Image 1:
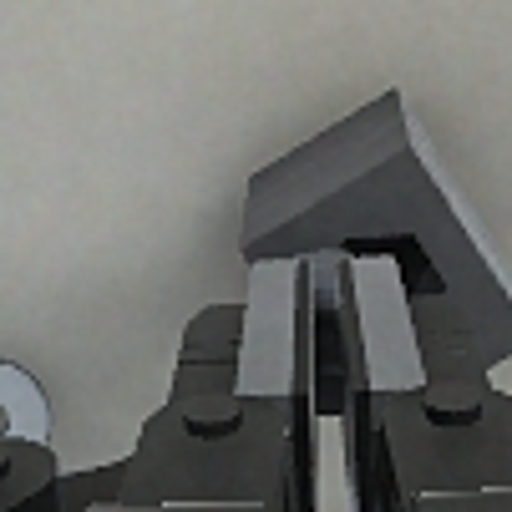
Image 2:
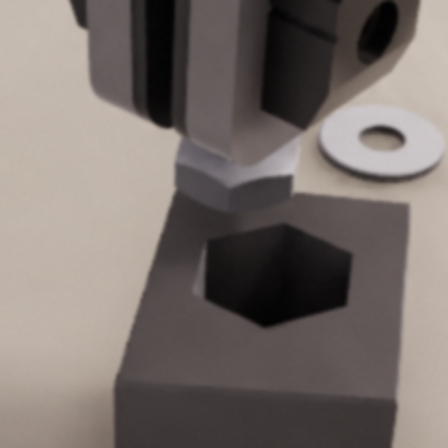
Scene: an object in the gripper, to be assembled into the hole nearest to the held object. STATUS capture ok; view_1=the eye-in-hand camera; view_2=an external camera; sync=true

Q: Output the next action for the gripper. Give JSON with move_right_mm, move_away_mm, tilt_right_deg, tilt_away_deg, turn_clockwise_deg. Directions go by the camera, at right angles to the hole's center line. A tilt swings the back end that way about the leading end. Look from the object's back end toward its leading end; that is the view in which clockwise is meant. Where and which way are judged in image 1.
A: {"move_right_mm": 7.1, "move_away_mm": 3.1, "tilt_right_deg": 0, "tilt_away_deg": -1, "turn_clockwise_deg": 0}
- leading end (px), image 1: [324, 295]
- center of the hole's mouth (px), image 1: [380, 290]
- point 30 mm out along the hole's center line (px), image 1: [394, 393]
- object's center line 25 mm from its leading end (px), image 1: [329, 387]
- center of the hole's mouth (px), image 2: [275, 272]
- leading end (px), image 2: [238, 177]
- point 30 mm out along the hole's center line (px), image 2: [291, 27]
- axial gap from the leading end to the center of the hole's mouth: 7.5 mm
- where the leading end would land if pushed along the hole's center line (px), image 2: [235, 232]
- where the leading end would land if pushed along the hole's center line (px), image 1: [323, 273]
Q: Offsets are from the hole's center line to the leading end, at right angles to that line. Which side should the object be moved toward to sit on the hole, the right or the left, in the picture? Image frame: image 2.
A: right
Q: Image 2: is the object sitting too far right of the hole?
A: no
